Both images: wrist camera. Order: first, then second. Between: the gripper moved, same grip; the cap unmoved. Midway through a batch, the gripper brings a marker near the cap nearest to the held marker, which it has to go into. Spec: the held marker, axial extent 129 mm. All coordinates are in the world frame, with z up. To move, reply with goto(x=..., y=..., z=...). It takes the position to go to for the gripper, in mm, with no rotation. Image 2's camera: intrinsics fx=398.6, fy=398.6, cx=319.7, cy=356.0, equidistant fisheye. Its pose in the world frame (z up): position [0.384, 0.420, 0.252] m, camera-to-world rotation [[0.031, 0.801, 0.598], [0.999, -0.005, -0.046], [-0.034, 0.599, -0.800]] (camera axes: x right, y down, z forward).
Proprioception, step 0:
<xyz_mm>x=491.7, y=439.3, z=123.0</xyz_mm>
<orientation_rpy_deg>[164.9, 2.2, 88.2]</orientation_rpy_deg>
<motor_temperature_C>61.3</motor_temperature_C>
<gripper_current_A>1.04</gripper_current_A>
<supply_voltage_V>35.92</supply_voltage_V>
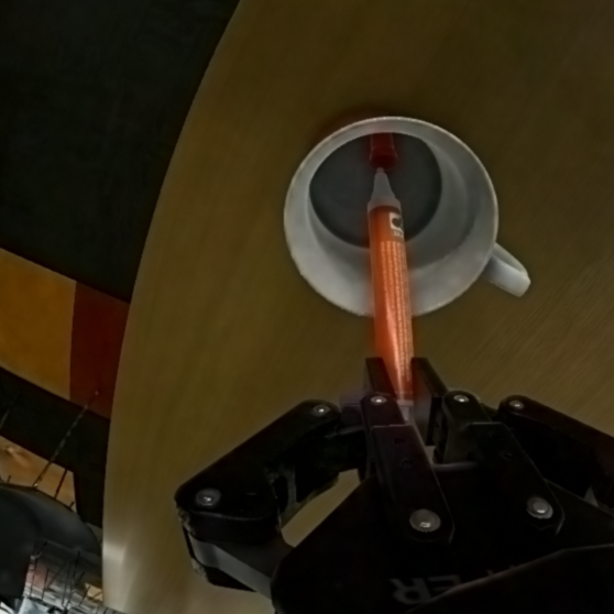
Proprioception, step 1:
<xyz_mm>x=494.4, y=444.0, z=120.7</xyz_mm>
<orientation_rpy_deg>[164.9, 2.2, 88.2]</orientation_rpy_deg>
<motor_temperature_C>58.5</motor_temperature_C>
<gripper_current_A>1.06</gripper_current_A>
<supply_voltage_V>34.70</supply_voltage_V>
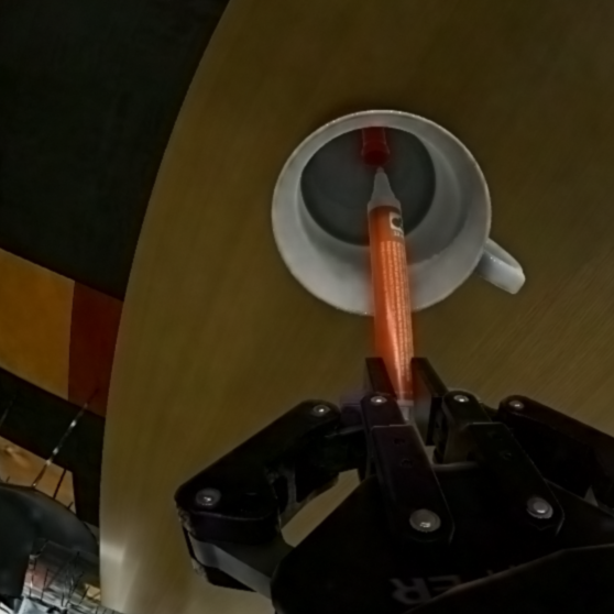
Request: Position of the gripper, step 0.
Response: x=491.7, y=439.3, z=123.0

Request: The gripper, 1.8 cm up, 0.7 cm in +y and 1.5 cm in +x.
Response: goto(x=509.4, y=451.0, z=138.7)

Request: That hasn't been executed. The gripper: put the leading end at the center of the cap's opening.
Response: goto(x=489.0, y=442.1, z=117.1)
